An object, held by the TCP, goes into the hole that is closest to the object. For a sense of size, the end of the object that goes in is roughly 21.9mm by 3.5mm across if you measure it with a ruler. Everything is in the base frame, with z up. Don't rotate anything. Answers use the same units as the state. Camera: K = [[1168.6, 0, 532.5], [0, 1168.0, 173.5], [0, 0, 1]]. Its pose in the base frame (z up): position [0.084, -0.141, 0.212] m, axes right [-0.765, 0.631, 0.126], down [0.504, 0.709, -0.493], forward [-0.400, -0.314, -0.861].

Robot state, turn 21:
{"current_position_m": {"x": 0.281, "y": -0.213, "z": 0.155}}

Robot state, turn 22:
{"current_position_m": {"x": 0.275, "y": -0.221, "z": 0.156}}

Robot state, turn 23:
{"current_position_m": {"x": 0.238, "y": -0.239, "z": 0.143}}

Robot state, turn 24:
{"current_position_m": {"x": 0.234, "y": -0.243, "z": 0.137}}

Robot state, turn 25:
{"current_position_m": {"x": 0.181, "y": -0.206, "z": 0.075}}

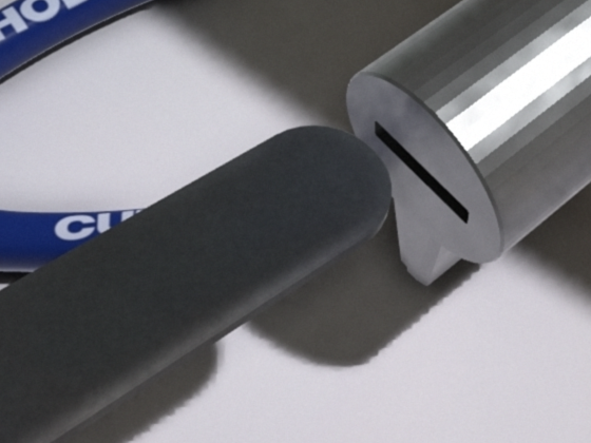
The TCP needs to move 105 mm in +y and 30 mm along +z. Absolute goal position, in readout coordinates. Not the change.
{"x": 0.181, "y": -0.101, "z": 0.105}
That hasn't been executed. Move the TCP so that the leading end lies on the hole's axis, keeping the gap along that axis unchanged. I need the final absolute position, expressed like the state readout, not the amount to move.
{"x": 0.181, "y": -0.203, "z": 0.064}
